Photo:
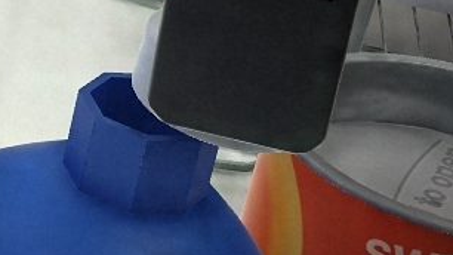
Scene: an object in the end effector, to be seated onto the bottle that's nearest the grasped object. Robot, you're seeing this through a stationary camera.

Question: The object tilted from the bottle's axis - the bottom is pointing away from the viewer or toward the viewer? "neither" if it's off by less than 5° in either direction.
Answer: neither
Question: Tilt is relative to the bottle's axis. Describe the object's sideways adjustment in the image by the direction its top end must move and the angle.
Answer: Left, 2°
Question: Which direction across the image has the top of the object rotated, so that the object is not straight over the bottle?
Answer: Right
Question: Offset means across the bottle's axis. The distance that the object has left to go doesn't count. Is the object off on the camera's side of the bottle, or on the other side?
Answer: the camera's side
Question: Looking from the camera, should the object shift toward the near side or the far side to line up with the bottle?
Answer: Far side
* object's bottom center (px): (222, 104)
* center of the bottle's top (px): (152, 105)
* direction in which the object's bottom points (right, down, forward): [-0.21, 0.87, 0.44]
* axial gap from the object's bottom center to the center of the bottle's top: 3.6 mm
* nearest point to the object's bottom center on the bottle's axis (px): (158, 81)
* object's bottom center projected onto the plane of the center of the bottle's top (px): (215, 128)
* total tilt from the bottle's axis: 3°
